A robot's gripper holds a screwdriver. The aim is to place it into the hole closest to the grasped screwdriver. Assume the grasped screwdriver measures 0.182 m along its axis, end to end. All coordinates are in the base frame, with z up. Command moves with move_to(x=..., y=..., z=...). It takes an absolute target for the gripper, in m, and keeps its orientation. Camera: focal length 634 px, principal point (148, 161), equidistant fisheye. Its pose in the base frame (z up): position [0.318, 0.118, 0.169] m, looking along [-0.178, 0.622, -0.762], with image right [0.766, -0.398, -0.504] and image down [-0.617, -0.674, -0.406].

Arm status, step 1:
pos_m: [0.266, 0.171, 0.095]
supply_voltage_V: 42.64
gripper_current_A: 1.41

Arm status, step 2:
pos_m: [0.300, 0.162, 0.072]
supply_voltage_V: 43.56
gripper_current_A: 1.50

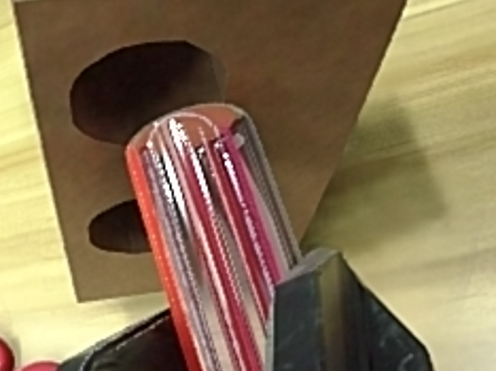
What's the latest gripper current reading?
1.50 A

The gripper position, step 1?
[0.266, 0.171, 0.095]
